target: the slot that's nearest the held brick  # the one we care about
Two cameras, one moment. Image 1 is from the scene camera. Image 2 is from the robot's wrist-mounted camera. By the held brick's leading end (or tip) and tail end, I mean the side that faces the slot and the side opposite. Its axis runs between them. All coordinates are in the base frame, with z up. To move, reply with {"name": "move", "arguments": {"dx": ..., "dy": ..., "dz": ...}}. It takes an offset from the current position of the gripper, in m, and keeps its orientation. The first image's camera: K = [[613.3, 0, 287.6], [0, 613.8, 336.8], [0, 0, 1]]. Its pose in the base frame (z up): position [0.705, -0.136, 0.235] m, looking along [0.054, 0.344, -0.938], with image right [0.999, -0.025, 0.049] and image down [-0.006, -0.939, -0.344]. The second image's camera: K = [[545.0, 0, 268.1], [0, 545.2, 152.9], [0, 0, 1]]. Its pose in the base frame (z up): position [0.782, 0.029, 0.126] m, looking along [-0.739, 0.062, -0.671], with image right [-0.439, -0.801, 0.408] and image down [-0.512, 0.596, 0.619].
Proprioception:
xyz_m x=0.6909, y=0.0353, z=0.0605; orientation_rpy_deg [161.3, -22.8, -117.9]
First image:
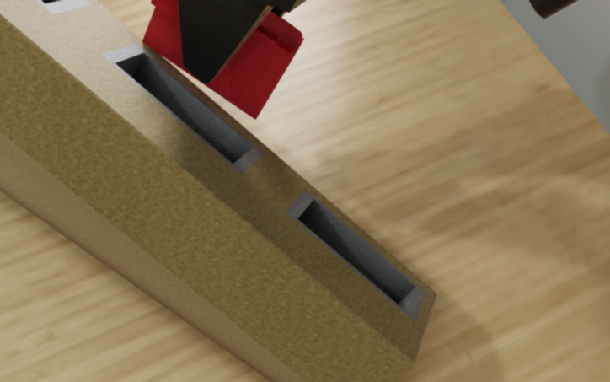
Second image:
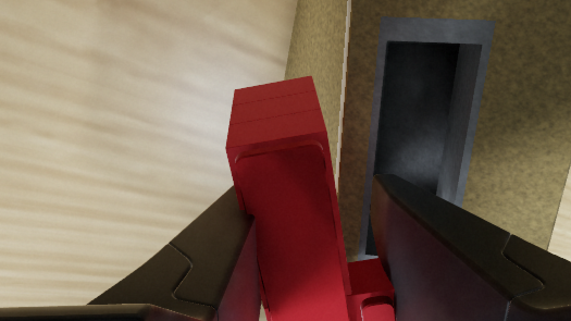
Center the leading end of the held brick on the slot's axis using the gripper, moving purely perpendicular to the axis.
{"name": "move", "arguments": {"dx": -0.0047, "dy": -0.0242, "dz": 0.0115}}
